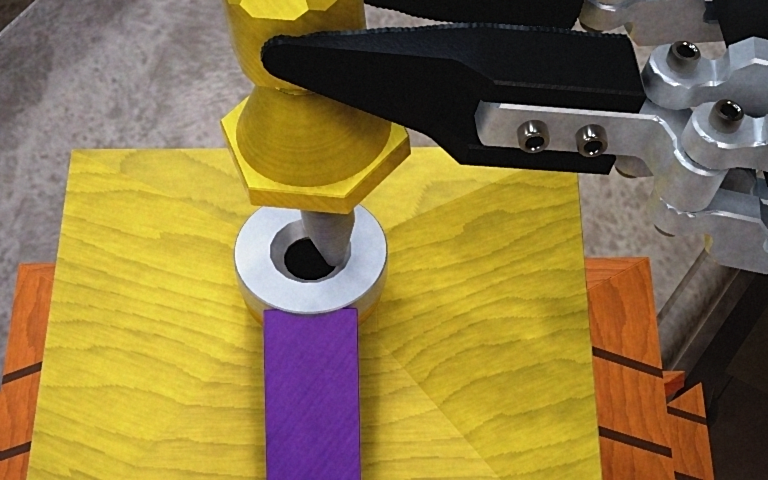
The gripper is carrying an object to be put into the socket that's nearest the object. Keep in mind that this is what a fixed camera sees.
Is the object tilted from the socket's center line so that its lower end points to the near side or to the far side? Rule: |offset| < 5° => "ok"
ok

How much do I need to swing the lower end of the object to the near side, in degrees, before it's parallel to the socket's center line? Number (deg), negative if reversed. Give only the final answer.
-1.0

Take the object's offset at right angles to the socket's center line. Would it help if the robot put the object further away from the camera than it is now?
Yes

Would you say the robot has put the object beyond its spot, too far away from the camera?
No

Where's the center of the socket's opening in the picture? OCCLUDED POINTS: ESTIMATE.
[310, 250]

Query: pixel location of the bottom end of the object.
[335, 259]

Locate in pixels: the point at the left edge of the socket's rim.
[272, 252]

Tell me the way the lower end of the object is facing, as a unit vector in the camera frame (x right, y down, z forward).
[0.08, 0.62, 0.78]

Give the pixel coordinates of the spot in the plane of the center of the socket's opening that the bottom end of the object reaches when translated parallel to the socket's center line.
[335, 261]

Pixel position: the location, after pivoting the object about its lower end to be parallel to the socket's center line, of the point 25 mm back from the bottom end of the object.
[330, 176]

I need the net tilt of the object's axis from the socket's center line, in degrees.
4.0°
